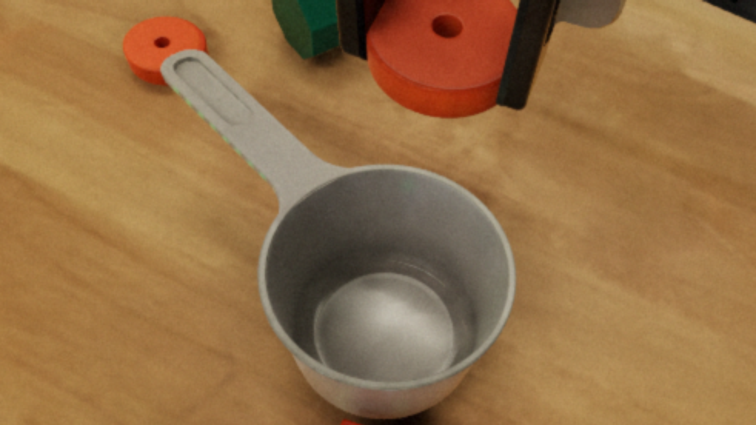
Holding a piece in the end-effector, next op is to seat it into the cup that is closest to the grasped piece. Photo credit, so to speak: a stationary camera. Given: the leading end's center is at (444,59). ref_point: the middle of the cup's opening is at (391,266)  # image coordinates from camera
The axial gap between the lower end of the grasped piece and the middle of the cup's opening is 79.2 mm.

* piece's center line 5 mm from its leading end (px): (445,44)

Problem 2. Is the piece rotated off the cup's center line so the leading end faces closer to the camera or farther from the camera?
farther

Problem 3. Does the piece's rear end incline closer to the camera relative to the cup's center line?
yes
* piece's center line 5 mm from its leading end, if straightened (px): (446,43)

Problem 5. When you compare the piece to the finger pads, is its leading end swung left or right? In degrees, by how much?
0°
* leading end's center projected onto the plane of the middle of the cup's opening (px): (419,230)
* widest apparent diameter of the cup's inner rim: 243 px
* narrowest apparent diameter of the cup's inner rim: 210 px
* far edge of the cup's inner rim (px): (402,170)
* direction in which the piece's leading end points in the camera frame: [-0.11, 0.42, 0.90]
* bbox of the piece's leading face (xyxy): [367, 3, 520, 120]

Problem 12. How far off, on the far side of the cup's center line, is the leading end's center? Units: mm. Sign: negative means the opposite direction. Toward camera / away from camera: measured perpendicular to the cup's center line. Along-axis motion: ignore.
+15.5

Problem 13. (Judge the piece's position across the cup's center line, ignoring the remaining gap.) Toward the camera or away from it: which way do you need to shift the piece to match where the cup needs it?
Toward

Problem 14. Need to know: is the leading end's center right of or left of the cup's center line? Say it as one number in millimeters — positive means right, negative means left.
+8.4

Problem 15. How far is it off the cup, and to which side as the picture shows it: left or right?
8.4 mm to the right
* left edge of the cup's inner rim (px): (267,252)
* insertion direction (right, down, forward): [-0.15, 0.47, 0.87]
